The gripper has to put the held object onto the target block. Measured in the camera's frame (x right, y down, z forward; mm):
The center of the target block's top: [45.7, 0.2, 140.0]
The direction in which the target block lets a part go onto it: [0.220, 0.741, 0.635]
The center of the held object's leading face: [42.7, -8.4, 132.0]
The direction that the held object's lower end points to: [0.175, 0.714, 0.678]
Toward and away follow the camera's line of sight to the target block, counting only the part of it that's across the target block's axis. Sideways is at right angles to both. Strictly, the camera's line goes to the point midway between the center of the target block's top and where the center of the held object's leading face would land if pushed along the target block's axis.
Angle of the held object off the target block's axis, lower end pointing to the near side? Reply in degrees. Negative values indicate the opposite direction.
-2.2
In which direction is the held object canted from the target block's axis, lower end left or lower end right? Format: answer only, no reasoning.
left
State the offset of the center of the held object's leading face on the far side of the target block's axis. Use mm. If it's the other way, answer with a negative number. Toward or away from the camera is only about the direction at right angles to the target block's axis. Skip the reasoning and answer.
-0.5
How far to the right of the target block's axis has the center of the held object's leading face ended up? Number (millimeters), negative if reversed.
-0.3
